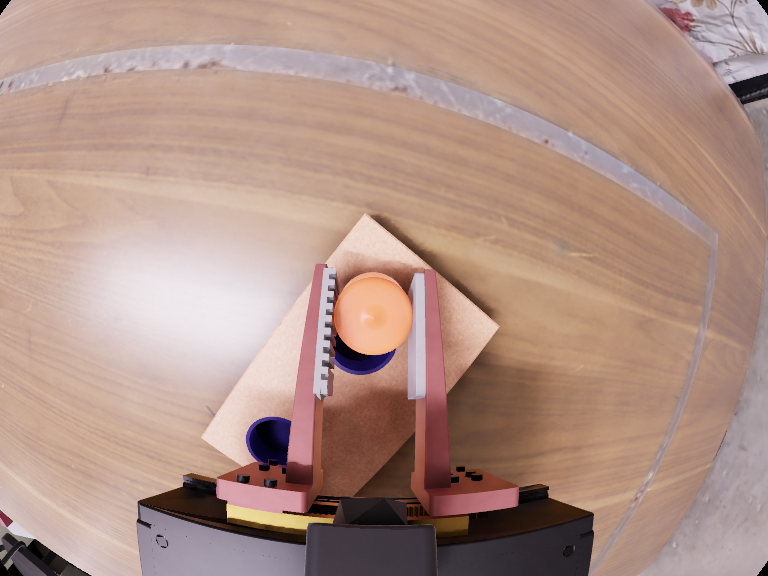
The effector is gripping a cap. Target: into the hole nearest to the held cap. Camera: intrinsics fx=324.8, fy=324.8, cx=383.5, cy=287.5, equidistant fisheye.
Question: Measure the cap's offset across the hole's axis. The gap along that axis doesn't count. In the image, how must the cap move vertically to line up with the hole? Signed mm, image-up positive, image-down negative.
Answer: -15.6 mm
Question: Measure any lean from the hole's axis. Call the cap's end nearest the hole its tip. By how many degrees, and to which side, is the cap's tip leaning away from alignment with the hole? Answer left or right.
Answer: 5 degrees, right
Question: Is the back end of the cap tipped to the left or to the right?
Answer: left
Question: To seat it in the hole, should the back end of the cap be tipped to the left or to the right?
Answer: right
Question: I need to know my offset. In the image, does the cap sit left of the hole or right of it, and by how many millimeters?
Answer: Right of it, 4.5 mm
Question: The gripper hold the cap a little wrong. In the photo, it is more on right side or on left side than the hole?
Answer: Right side
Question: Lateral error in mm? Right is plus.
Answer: 4.5 mm
